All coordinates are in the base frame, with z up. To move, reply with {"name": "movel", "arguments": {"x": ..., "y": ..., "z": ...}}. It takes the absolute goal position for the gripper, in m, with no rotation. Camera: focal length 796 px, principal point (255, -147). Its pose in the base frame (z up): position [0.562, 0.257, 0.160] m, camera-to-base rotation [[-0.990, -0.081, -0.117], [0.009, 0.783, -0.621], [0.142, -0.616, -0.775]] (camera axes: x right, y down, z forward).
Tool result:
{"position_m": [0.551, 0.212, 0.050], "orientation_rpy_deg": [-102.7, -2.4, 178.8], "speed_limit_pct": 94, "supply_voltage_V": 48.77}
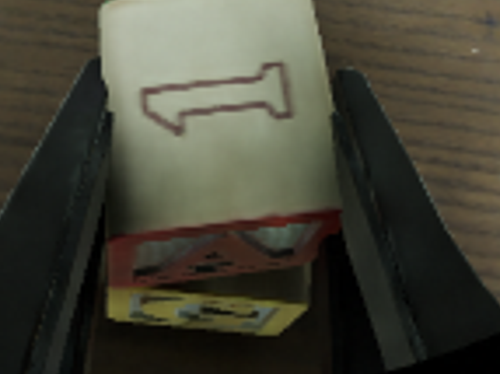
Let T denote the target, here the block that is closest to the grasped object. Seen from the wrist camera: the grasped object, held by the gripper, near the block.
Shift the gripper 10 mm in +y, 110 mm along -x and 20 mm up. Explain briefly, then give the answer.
Now at [0.551, 0.212, 0.050]
Move by [-0.110, 0.010, 0.020]
x: 0.551 - 0.110 = 0.441
y: 0.212 + 0.010 = 0.222
z: 0.050 + 0.020 = 0.070
So: {"name": "movel", "arguments": {"x": 0.441, "y": 0.222, "z": 0.070}}
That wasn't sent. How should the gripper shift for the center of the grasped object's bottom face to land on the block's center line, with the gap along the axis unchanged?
{"name": "movel", "arguments": {"x": 0.548, "y": 0.214, "z": 0.050}}
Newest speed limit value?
94%
